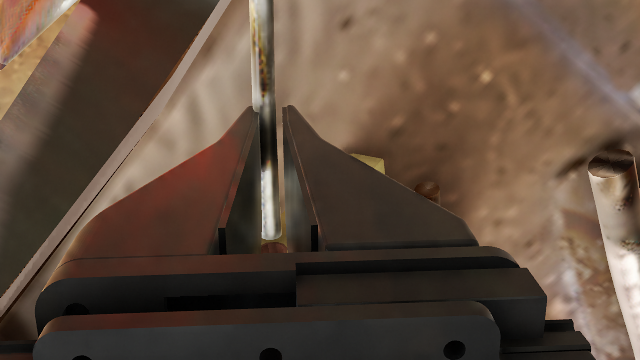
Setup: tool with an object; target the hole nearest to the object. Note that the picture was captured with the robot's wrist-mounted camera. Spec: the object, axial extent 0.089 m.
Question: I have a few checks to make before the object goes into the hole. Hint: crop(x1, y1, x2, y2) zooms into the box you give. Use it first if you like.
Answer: crop(160, 120, 320, 280)
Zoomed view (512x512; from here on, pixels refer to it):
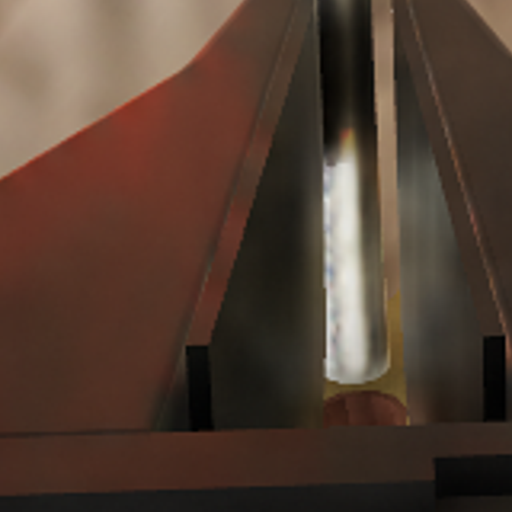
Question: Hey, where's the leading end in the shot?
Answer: [352, 363]
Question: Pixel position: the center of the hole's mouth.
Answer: [356, 419]
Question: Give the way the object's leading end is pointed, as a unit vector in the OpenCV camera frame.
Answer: [0.00, 0.87, 0.49]
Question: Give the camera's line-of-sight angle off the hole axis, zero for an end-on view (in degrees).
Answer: 53.0°
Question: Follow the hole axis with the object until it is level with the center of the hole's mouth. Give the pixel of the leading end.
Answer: [355, 378]
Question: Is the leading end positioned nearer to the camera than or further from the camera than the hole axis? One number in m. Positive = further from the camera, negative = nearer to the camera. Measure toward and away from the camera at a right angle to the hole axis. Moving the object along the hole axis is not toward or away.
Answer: 0.0051
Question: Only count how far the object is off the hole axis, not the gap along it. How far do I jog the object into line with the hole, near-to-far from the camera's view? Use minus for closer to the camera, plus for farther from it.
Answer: -5.1 mm
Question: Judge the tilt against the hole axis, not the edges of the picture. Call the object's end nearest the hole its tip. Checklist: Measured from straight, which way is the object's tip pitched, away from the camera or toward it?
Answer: The tip is pitched 2.1° toward the camera.
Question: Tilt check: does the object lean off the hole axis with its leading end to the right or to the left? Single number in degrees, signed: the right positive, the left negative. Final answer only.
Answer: -8.2
